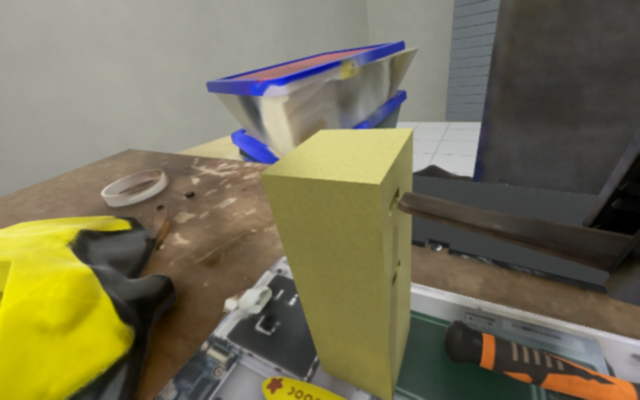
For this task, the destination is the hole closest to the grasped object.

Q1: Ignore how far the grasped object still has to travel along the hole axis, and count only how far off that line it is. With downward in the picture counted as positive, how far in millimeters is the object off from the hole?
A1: -0.7 mm
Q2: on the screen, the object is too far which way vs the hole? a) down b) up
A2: b
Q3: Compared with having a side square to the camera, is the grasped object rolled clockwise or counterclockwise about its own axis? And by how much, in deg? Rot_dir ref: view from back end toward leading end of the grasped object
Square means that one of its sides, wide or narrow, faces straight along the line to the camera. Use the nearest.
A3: 28° counterclockwise
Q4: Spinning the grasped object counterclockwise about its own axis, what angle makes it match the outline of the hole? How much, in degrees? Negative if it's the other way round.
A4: +7
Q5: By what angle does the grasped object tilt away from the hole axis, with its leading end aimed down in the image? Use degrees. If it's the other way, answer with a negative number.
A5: -7
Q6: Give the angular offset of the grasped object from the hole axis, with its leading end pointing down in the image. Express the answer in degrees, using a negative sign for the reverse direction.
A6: -7
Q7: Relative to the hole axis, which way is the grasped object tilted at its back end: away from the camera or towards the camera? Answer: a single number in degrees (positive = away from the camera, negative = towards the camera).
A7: +2
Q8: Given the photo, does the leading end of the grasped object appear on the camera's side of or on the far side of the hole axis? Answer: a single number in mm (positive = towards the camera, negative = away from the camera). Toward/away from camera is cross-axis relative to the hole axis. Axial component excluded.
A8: -2.1
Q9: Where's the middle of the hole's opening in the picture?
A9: (394, 201)
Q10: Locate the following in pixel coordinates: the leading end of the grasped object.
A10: (401, 199)
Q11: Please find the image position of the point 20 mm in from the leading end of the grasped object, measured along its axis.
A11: (475, 217)
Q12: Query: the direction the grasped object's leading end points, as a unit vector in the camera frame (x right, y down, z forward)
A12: [-0.86, -0.24, 0.44]
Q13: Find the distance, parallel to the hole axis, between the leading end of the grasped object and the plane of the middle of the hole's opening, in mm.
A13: 1.5 mm
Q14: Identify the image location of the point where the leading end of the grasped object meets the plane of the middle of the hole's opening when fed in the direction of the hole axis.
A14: (396, 199)
